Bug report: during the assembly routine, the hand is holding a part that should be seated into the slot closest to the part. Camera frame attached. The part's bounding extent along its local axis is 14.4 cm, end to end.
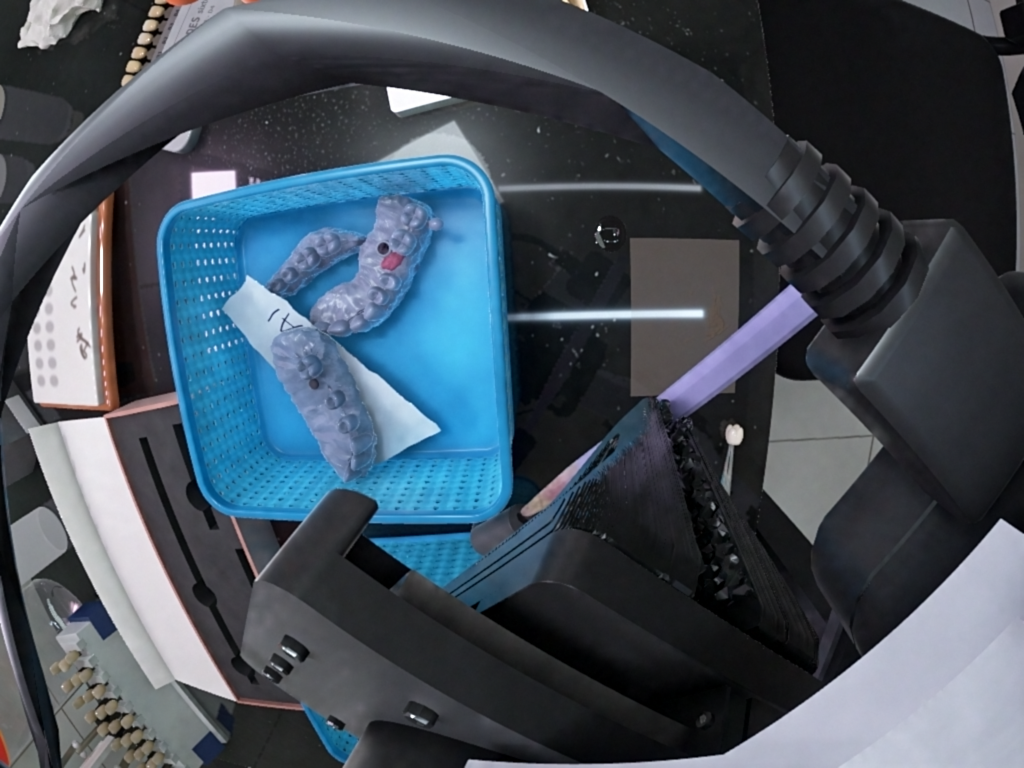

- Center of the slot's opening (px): (523, 520)
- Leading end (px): (523, 514)
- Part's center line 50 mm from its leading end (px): (594, 464)
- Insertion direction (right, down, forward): [-0.55, 0.49, 0.67]
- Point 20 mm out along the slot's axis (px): (555, 504)
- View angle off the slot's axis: 40 degrees
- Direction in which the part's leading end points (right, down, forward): [-0.44, 0.51, 0.74]

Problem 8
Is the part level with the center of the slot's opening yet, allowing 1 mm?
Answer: Yes
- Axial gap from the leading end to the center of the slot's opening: 0.5 mm
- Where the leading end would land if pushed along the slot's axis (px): (522, 515)

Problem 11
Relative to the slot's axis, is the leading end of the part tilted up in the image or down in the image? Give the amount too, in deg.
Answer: Down, 3 degrees

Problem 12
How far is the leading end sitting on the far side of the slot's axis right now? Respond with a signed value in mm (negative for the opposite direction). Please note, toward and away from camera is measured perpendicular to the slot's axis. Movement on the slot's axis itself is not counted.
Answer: 0.8

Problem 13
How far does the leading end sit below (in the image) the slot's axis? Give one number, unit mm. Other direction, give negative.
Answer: -2.2

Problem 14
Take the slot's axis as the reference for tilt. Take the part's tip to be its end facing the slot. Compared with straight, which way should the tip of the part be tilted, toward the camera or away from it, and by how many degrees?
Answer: Toward the camera, 7°

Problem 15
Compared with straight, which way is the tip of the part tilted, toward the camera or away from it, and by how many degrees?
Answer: Away from the camera, 7°
